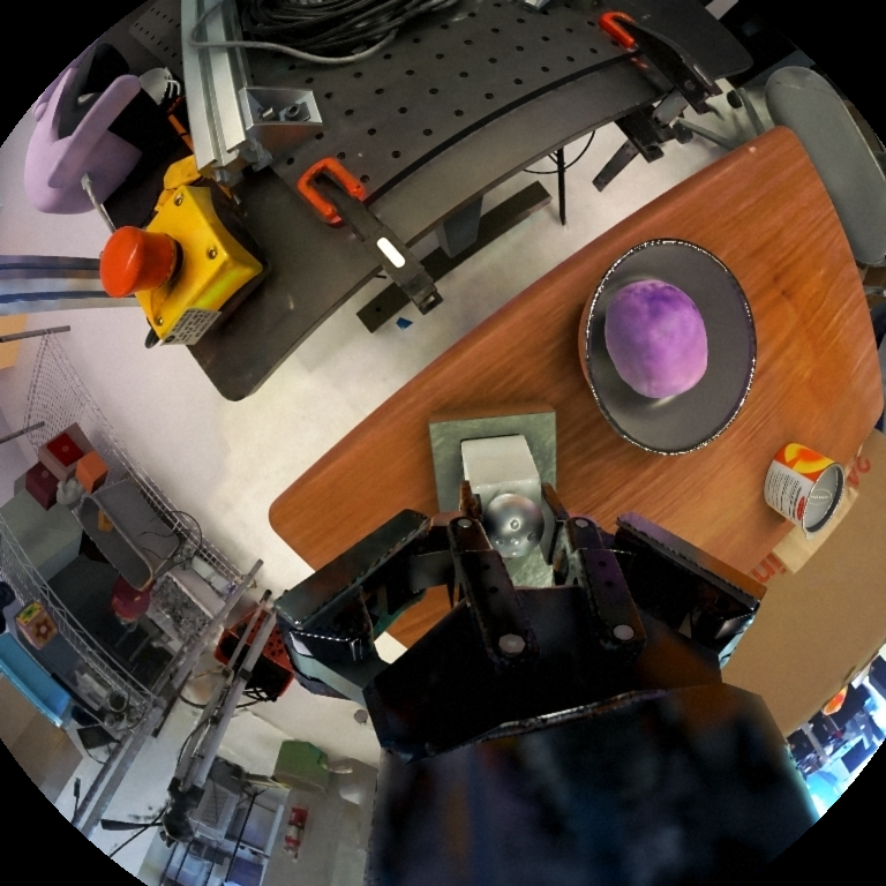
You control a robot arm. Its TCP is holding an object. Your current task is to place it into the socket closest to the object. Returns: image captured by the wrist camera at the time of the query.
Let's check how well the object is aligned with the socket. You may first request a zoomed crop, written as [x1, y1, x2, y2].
[410, 370, 620, 580]
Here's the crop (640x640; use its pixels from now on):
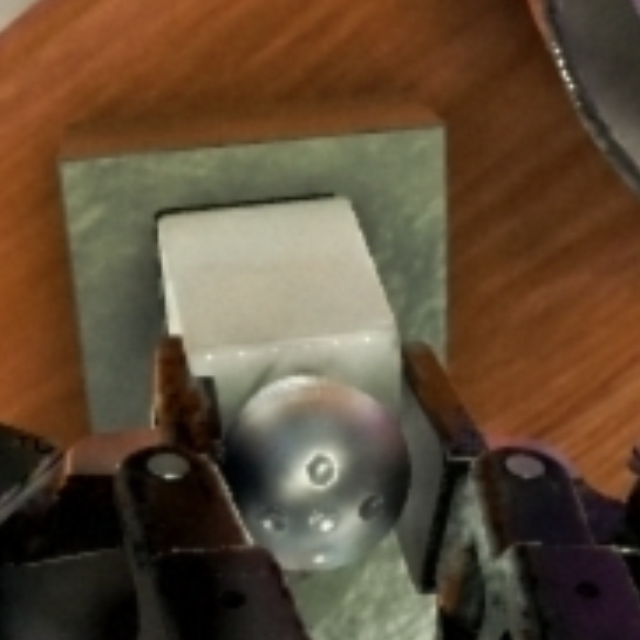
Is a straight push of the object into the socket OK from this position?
Yes. It's lined up and straight, so push it straight in.
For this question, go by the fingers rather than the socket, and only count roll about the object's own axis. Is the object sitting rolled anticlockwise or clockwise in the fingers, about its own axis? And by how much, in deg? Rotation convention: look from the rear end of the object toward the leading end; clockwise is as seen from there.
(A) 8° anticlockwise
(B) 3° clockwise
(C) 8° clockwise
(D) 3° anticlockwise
A
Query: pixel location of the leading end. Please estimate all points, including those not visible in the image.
[260, 295]
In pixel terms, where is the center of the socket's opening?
[257, 293]
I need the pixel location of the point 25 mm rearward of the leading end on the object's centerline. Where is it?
[275, 348]
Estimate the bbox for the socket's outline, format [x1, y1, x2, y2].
[151, 191, 354, 388]
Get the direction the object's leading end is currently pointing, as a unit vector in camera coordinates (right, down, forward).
[0.03, -0.28, 0.96]
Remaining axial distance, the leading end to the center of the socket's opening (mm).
0.7 mm
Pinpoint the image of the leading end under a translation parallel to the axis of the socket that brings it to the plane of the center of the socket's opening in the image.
[259, 294]
